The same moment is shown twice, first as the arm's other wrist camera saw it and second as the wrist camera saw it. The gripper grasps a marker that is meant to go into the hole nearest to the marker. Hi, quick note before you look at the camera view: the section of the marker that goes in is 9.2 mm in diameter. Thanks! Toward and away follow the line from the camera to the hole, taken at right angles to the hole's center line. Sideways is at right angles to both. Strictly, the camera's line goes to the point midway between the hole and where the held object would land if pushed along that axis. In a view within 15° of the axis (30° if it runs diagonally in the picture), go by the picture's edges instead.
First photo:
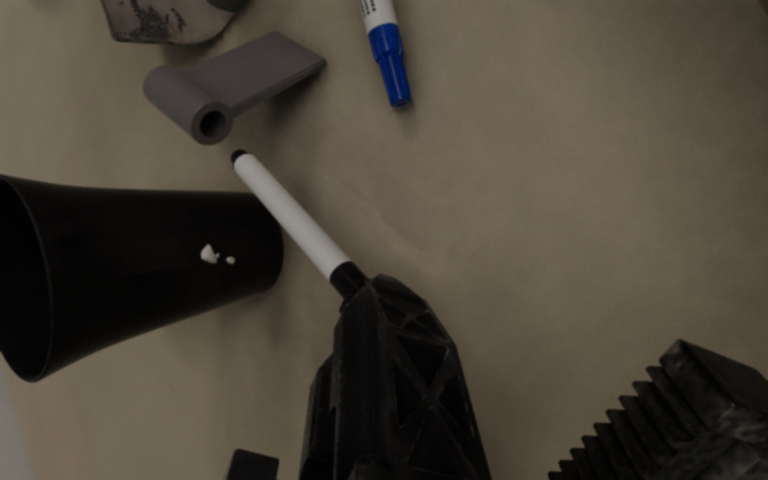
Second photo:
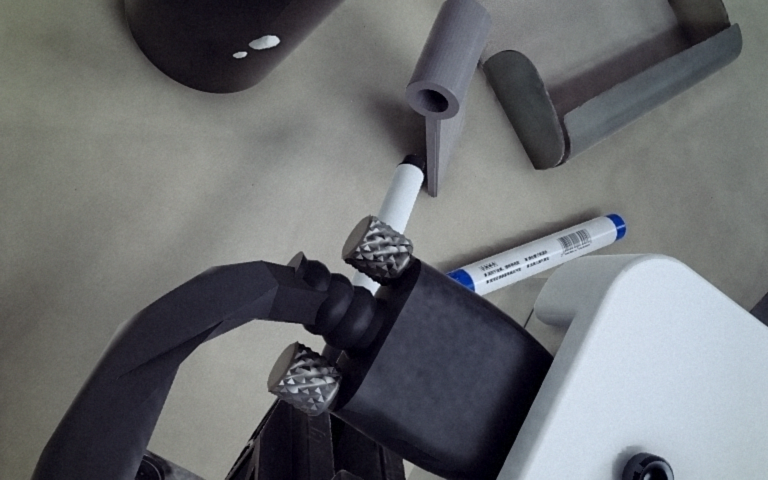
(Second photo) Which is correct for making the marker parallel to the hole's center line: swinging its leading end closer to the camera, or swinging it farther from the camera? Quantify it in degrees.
Closer, 9 deg
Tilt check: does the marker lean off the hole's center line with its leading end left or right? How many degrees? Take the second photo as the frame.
0 deg
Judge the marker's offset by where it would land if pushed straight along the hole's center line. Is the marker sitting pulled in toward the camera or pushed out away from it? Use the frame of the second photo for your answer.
Pulled in toward the camera, 6.9 mm.
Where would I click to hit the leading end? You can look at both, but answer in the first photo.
[238, 157]
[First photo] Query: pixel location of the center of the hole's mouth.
[212, 124]
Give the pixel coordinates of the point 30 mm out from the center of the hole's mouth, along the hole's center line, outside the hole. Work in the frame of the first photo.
[254, 156]
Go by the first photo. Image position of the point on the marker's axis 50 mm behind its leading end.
[306, 232]
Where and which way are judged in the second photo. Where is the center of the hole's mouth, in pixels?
[431, 101]
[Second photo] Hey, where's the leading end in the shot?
[414, 161]
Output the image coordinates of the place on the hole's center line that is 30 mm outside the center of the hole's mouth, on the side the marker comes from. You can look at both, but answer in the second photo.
[403, 170]
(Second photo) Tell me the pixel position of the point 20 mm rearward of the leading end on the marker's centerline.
[396, 208]
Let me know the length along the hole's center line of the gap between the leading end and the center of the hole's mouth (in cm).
2.96 cm
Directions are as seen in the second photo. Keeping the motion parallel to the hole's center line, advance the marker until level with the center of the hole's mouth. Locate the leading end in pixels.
[441, 91]
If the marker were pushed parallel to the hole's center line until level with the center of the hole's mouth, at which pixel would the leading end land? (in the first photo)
[197, 124]
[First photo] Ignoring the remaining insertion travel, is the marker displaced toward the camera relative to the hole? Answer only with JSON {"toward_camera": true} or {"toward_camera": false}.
{"toward_camera": true}
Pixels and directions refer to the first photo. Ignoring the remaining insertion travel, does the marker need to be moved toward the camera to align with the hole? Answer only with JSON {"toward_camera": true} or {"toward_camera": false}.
{"toward_camera": false}
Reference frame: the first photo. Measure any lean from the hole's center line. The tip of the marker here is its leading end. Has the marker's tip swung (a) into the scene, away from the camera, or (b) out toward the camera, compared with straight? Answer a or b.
a
